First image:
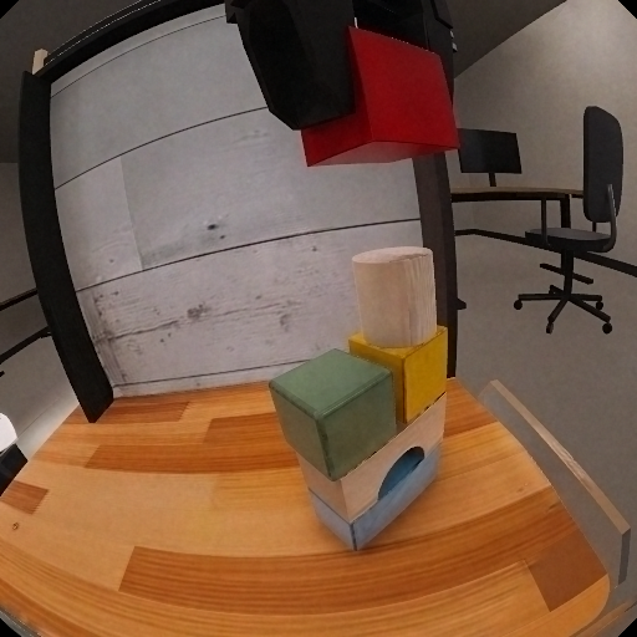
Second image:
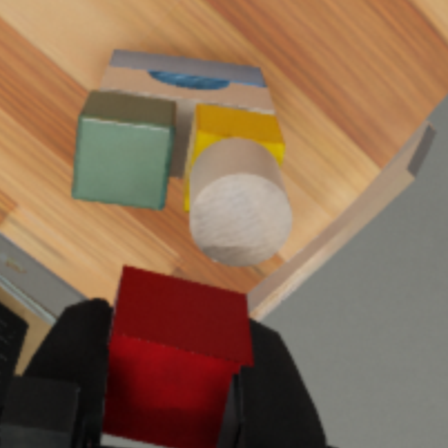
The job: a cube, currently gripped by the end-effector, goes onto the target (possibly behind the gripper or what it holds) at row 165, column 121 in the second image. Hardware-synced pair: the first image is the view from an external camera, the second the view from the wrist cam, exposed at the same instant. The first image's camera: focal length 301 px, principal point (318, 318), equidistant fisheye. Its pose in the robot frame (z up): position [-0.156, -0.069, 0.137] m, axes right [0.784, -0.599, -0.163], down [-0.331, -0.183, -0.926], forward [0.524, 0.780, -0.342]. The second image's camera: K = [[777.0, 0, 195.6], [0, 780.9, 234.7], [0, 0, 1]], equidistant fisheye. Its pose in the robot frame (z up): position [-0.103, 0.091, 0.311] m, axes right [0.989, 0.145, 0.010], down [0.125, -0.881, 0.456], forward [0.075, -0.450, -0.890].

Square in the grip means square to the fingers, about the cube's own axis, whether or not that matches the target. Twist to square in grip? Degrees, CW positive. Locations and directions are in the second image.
-7.4°
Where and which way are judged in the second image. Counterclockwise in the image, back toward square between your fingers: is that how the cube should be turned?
Yes
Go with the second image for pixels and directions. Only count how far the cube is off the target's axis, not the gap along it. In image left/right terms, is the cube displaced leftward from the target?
No
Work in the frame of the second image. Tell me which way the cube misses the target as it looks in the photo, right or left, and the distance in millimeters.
Right, 18.3 millimeters
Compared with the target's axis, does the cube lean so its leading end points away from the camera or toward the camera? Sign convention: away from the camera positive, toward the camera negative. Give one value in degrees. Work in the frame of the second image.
-0.2
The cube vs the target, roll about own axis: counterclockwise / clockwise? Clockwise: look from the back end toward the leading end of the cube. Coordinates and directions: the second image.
clockwise
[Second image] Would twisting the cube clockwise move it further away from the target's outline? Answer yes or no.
Yes
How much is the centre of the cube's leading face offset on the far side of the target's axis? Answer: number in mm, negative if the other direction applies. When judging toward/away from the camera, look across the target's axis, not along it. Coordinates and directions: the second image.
16.0
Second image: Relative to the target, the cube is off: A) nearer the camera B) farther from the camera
B
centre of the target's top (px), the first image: (328, 374)
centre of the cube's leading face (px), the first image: (383, 154)
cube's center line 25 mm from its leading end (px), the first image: (366, 71)
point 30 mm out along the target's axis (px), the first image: (312, 281)
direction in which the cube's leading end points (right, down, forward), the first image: [0.17, 0.92, 0.35]
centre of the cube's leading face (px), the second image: (170, 326)
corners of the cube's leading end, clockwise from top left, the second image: (123, 263), (246, 293), (214, 383), (98, 356)
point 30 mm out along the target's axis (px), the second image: (113, 206)
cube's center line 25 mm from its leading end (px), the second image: (167, 389)
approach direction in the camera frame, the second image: [-0.01, -0.46, 0.89]
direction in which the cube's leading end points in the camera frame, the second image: [0.00, -0.46, 0.89]
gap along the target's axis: 61.7 mm
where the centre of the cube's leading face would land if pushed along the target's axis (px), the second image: (174, 218)
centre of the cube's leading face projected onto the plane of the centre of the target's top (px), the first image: (405, 364)
